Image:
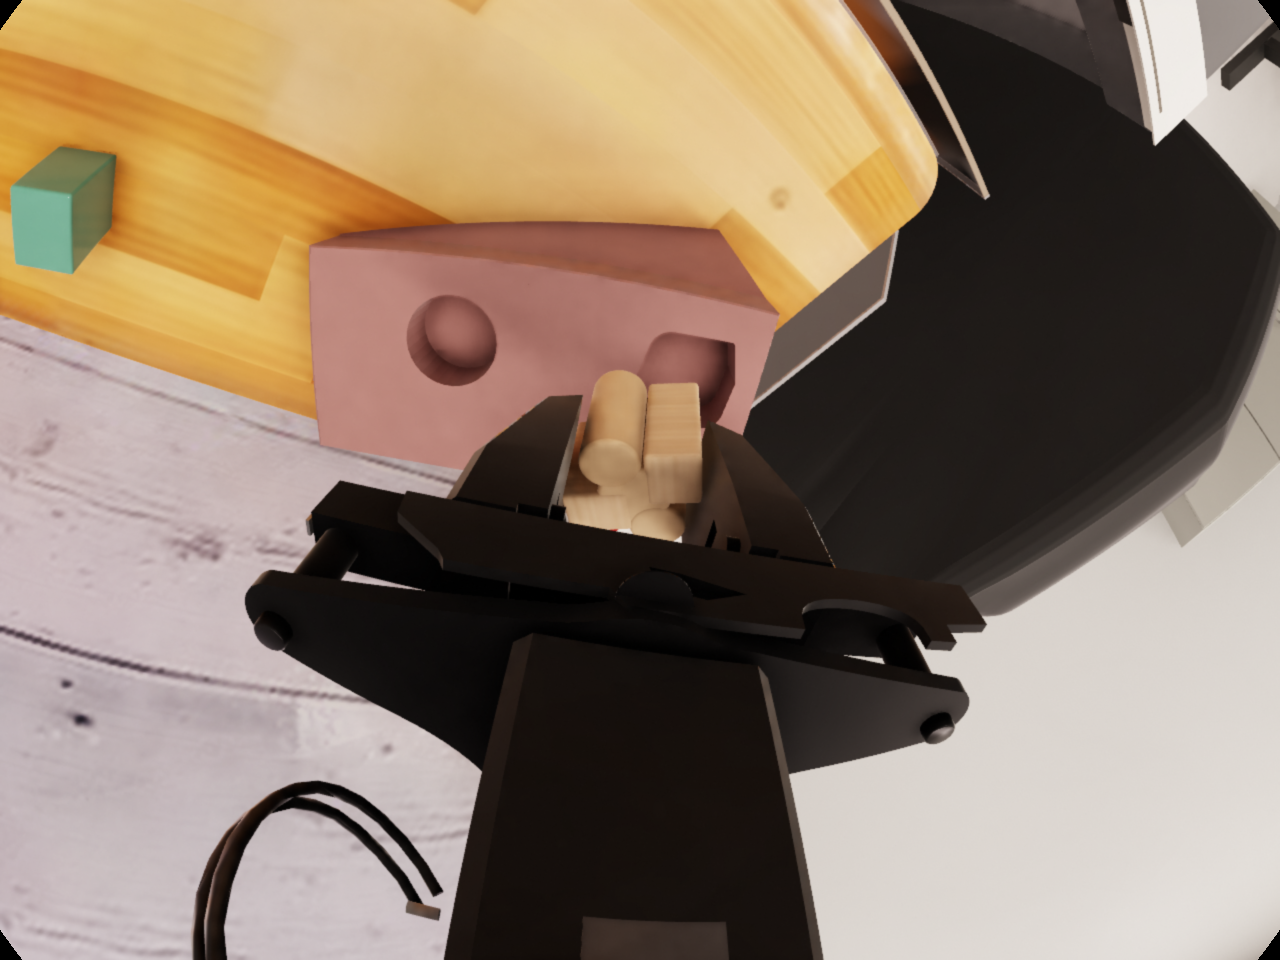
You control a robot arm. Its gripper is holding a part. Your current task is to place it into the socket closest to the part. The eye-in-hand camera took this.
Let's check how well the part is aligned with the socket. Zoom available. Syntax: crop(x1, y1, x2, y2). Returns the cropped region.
crop(440, 170, 800, 530)
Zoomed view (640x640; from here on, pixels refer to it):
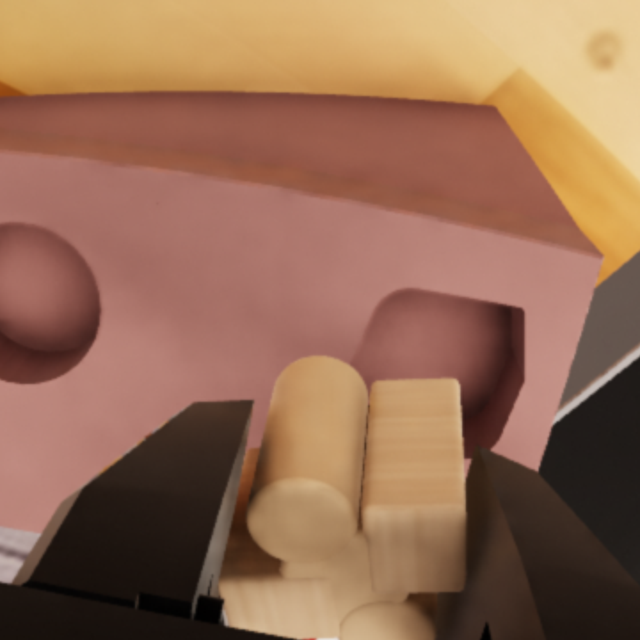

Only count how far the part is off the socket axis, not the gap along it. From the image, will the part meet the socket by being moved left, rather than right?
No

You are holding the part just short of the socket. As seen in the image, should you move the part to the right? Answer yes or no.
Yes

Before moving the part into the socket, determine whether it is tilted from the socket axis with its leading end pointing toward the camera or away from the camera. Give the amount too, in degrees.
10° toward

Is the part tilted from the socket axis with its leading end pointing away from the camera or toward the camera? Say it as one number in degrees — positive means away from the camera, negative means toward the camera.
-10

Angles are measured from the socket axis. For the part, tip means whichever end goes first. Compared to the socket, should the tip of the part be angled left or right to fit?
Left.

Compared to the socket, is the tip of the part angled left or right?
Right.

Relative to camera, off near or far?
Near
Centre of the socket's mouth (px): (435, 374)
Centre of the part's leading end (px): (354, 444)
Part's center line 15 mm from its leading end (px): (347, 517)
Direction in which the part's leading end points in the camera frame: [0.06, -0.67, 0.74]
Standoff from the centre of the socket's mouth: 31.2 mm
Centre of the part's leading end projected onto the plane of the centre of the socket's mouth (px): (355, 360)
